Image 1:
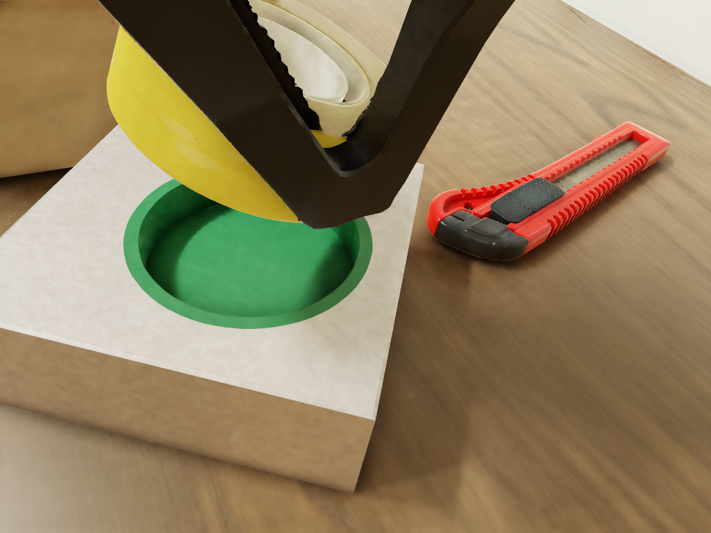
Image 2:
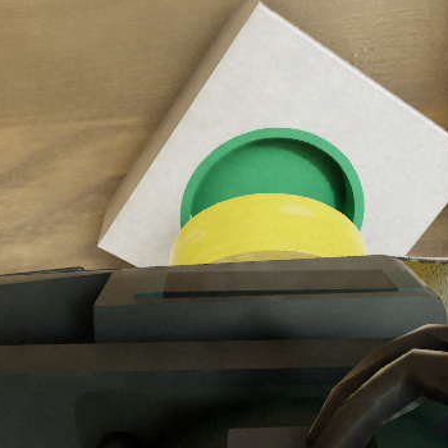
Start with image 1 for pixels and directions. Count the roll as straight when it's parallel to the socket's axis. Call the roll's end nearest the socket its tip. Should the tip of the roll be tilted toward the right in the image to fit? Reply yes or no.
yes
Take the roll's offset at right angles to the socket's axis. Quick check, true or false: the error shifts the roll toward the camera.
True
